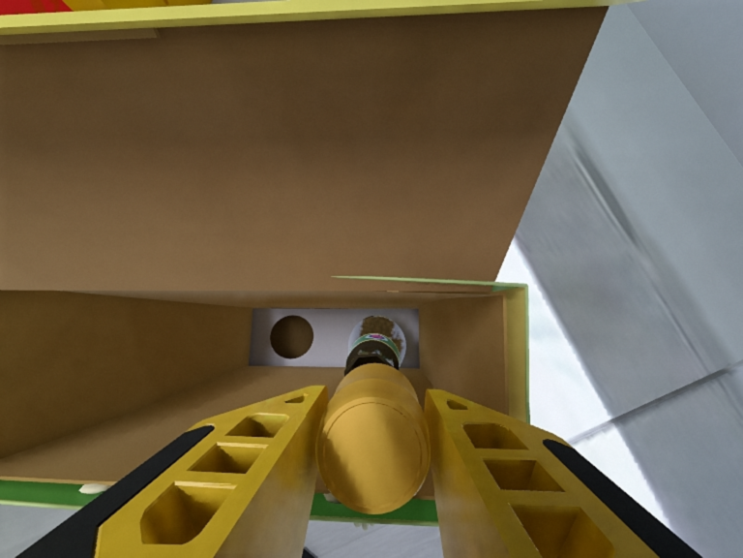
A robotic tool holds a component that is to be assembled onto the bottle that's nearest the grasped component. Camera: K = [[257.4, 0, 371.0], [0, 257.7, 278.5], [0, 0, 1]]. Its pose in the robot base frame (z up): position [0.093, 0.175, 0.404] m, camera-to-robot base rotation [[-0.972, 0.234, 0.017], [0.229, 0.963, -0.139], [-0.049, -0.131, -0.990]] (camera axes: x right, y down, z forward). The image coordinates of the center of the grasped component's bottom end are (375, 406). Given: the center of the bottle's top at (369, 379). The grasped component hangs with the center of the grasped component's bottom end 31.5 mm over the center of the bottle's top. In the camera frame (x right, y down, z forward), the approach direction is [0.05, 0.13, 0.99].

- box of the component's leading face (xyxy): [333, 362, 417, 451]
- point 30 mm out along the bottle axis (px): (365, 398)
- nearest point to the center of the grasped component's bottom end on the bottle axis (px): (365, 399)
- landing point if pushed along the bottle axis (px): (377, 384)
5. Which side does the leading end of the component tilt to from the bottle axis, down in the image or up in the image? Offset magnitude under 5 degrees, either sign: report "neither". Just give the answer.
neither
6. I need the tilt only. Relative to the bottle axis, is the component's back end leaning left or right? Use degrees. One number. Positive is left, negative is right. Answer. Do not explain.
0
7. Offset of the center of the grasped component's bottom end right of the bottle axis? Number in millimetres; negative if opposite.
4.0
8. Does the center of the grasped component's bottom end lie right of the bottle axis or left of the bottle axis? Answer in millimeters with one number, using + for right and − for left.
4.0
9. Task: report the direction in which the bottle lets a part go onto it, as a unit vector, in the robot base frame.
[0.00, 0.00, -1.00]
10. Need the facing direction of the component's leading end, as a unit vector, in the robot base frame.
[0.00, -0.02, -1.00]
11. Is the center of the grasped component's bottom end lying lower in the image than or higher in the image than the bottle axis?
lower
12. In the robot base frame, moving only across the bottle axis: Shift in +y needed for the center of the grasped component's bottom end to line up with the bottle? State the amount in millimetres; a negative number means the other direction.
-3.2
